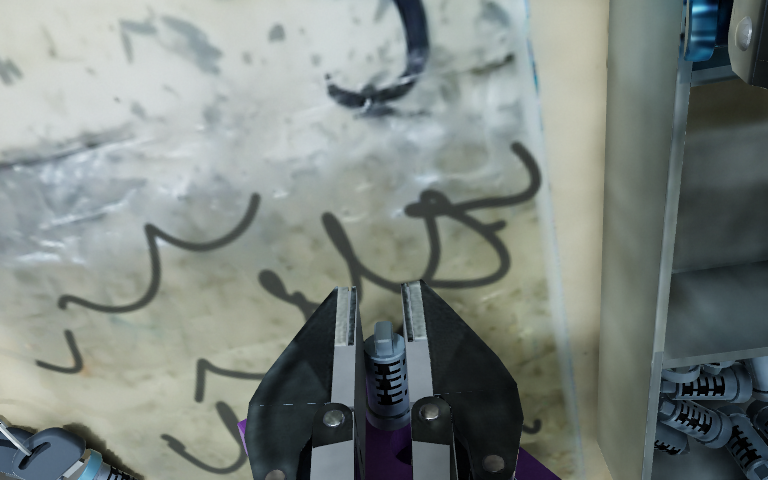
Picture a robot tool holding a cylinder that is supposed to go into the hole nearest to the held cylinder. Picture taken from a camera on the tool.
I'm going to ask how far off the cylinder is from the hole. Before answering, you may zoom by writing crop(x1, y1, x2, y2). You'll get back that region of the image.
crop(310, 250, 540, 480)
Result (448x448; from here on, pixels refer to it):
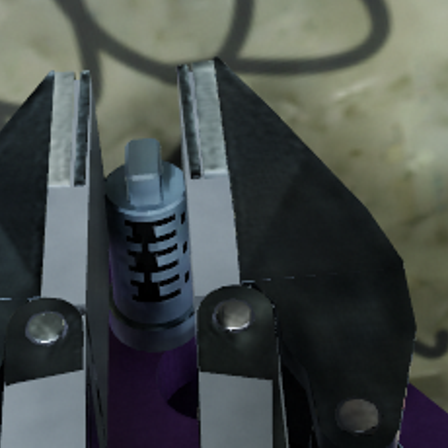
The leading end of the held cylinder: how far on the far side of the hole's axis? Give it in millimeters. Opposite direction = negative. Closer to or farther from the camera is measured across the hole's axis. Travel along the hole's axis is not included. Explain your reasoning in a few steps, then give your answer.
Leading end at (156, 316), hole at (212, 373)
Gap along the axis ≈ 8.2 mm
Pushed straight in, it lands at (161, 354)
Its miss has a component of 24.0 px to the far side
Scale that way ≈ 5.08 px/mm
Offset = 24.0 / 5.08 = 4.7 mm
Answer: 4.7
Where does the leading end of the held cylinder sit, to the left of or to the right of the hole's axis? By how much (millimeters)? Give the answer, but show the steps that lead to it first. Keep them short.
Leading end at (156, 316), hole at (212, 373)
Gap along the axis ≈ 8.2 mm
Pushed straight in, it lands at (161, 354)
Its miss has a component of 49.0 px left
Scale that way ≈ 6.42 px/mm
Offset = 49.0 / 6.42 = 7.6 mm
Answer: 7.6 mm left
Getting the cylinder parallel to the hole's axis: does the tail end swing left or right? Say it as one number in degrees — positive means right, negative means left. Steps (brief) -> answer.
Leading end at (156, 316)
30 mm back along its center line: (143, 162)
If it were straight, that would be at (137, 161)
The difference has a component of 5.4 px right
At about 7.11 px/mm, that's 5.4 / 7.11 = 0.8 mm
Its tail end leans asin(0.8 / 30) = 2° that way, so its leading end points left
Answer: -2
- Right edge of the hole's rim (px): (268, 367)
